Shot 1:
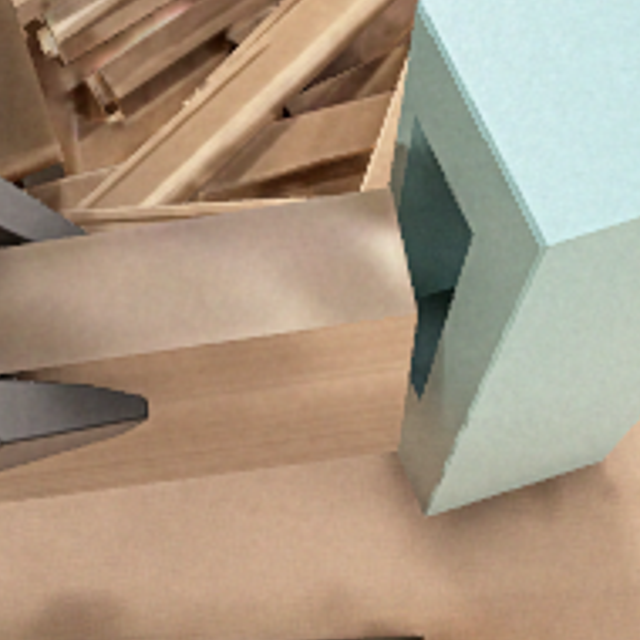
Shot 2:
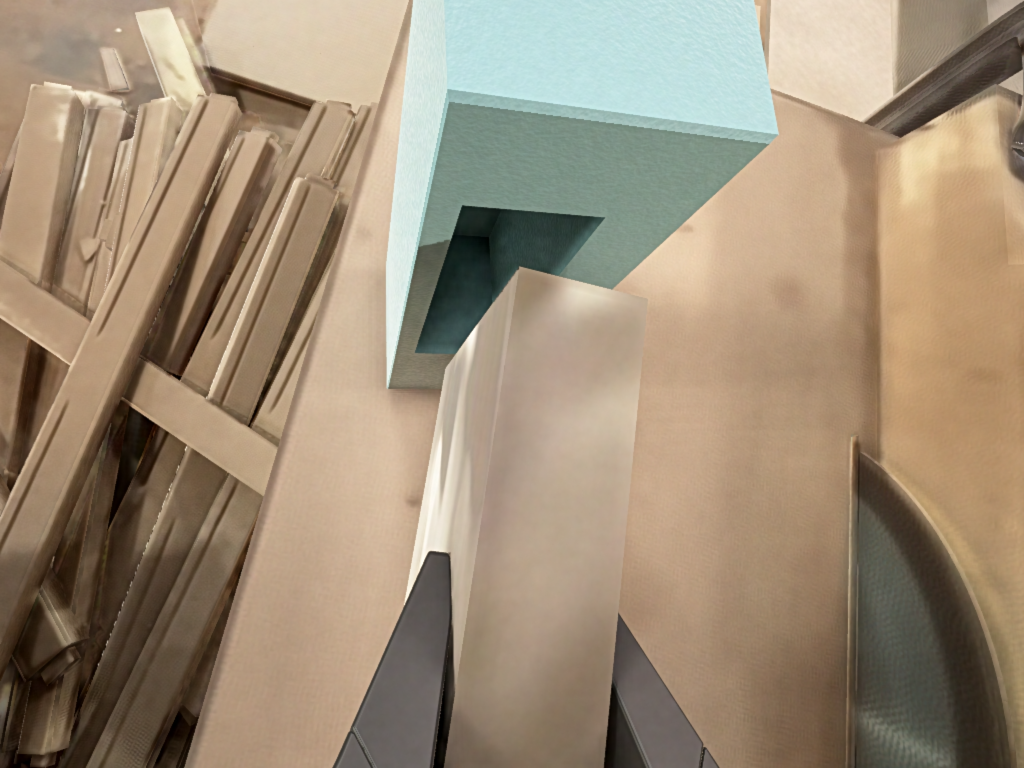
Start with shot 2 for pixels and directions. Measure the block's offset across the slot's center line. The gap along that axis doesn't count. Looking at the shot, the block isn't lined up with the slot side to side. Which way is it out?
Right
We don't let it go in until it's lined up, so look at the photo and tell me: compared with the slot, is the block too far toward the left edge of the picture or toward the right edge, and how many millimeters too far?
Toward the right edge, 7.7 mm
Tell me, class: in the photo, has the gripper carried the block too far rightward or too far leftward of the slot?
It has carried it too far rightward.
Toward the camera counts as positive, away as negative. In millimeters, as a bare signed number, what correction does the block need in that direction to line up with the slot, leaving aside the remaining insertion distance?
5.5
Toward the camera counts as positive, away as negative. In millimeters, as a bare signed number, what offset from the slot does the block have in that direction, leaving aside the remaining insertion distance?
-5.5
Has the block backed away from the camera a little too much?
Yes
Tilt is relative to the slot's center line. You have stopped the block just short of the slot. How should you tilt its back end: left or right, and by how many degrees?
Right, 11.4°
